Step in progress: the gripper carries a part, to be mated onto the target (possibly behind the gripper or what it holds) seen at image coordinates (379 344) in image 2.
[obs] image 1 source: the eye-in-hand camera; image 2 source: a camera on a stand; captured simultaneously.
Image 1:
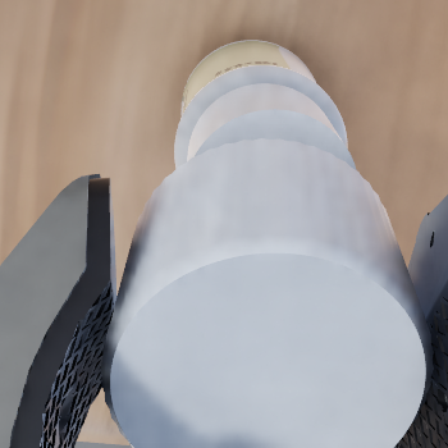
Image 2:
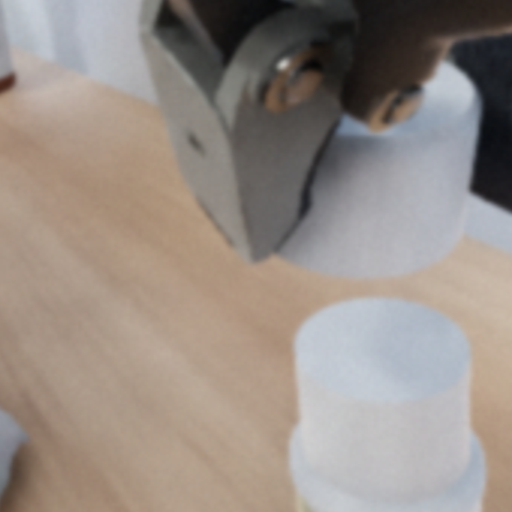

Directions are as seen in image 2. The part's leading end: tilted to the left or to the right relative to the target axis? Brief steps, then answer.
Leading end at [351, 210]
10 mm back along its center line: [354, 161]
If it were straight, that would be at [348, 157]
The difference has a component of 5.6 px to the right
At about 6.11 px/mm, that's 5.6 / 6.11 = 0.9 mm
Its back end leans asin(0.9 / 10) = 5° that way, so its leading end points to the left
Answer: left
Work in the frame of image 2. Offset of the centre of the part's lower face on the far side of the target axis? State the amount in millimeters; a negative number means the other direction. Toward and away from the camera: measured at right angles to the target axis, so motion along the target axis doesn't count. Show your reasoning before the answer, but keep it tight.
Image 2: leading end at [351, 210], target at [379, 344]
Image 1: leading end at [264, 256], target at [272, 194]
Let g be the gap along the axis, d the offset away from image 2's camera, and s the offset to the right in image 2
s ≈ -3.9 mm
In image 2 it looks 22.3 mm out along the axis: 0.81 g + 0.59 d + 0.01 s = 22.3
In image 1 it looks -3.2 mm across the axis (right is positive): 0.91 d + 0.42 s = -3.2
Solving: g = 28.8 mm, d = -1.7 mm
Answer: -1.7
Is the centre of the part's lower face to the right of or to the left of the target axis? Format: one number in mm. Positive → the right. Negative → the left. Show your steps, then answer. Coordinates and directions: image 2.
Leading end at [351, 210], target at [379, 344]
Gap along the axis ≈ 29.0 mm
Pushed straight on, it lands at [358, 350]
Its miss has a component of 21.3 px to the left
Scale that way ≈ 5.48 px/mm
Offset = 21.3 / 5.48 = 3.9 mm
Answer: -3.9
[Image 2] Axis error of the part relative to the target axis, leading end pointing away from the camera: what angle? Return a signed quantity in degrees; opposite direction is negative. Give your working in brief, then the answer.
Leading end at [351, 210]
10 mm back along its center line: [354, 161]
If it were straight, that would be at [348, 157]
The difference has a component of 3.0 px nearer to the camera
At about 2.29 px/mm, that's 3.0 / 2.29 = 1.3 mm
Its back end leans asin(1.3 / 10) = 7° that way, so its leading end points further from the camera
Answer: +7
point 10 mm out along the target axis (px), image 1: [277, 216]
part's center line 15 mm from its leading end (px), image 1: [267, 329]
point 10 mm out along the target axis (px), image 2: [378, 299]
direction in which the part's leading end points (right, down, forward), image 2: [0.06, 0.87, 0.49]
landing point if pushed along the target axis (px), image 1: [251, 185]
